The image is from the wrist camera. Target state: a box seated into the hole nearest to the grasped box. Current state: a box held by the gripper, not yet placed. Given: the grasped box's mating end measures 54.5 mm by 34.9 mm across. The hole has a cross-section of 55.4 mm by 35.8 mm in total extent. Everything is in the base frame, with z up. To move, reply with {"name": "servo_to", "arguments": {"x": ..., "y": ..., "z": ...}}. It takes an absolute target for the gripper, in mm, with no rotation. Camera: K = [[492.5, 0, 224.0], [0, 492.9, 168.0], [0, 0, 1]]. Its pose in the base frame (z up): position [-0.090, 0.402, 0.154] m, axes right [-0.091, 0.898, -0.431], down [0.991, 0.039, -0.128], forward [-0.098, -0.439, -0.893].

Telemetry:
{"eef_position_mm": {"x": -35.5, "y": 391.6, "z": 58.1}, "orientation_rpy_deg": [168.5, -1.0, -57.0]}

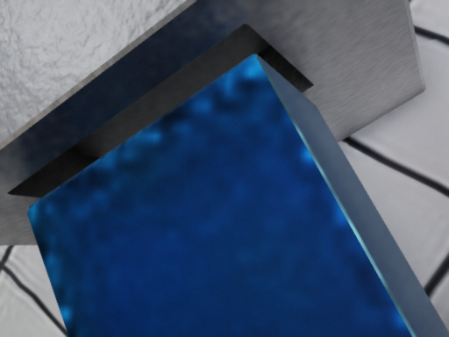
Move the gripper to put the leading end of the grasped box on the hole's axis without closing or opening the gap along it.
{"name": "servo_to", "arguments": {"x": -36.4, "y": 393.0, "z": 62.2}}
